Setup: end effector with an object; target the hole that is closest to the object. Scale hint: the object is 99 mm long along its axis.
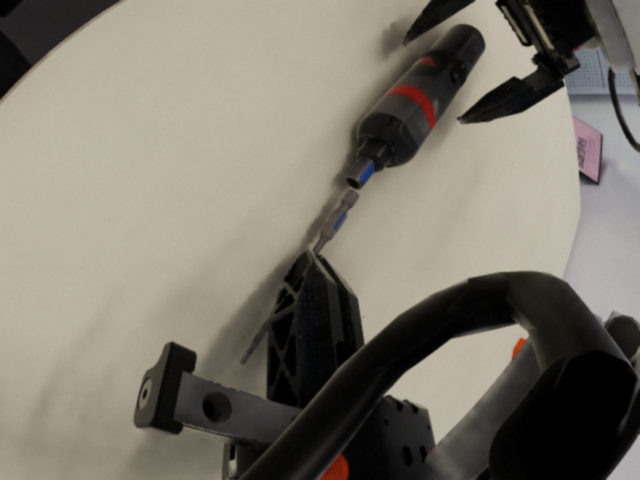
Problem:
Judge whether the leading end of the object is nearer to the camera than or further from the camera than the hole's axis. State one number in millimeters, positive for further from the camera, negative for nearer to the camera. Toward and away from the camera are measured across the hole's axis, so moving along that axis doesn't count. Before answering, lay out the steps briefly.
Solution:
Leading end at (354, 192), hole at (352, 183)
Gap along the axis ≈ 3.7 mm
Pushed straight in, it lands at (358, 187)
Its miss has a component of 0.6 px nearer to the camera
Scale that way ≈ 0.88 px/mm
Offset = 0.6 / 0.88 = 0.7 mm
Answer: -0.7
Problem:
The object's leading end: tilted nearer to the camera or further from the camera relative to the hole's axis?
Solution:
nearer
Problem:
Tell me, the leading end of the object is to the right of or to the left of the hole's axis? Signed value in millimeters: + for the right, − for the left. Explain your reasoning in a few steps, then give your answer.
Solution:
Leading end at (354, 192), hole at (352, 183)
Gap along the axis ≈ 3.7 mm
Pushed straight in, it lands at (358, 187)
Its miss has a component of 7.1 px to the right
Scale that way ≈ 2.02 px/mm
Offset = 7.1 / 2.02 = 3.5 mm
Answer: 3.5
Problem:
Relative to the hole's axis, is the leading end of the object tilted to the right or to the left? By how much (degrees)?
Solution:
left, 4°
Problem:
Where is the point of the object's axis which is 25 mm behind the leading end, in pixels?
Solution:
(326, 234)
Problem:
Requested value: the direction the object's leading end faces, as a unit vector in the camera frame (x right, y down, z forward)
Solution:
[0.54, -0.83, 0.14]
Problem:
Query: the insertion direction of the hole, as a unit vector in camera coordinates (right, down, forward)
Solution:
[0.59, -0.77, 0.23]
